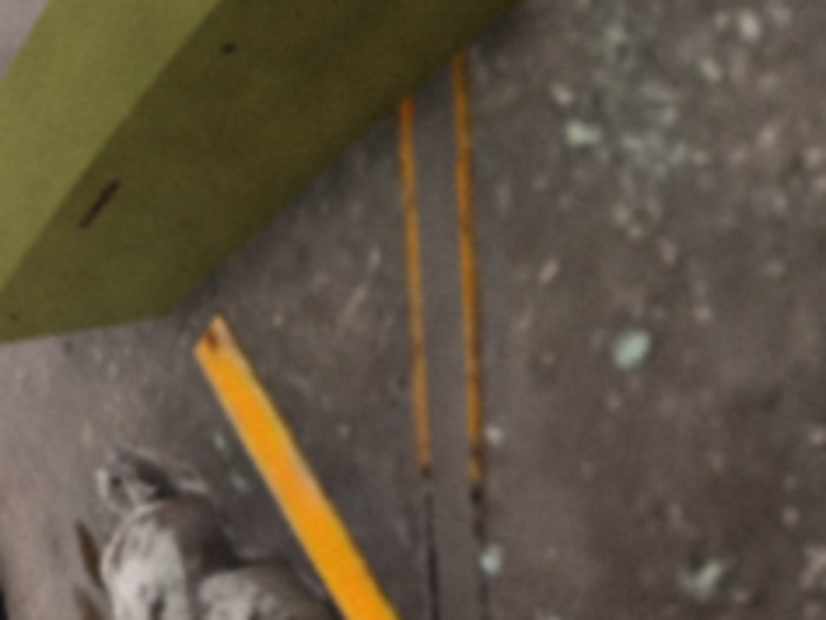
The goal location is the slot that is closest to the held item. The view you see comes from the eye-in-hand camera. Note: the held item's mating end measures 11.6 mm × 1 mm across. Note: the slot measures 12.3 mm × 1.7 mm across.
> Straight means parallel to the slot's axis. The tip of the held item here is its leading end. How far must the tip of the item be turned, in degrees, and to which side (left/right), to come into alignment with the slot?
5 degrees, right
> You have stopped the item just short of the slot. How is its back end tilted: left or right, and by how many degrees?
Right, 5°
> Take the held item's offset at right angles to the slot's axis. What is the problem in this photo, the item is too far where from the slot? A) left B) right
B
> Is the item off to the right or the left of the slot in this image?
The right
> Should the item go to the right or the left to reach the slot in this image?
The left
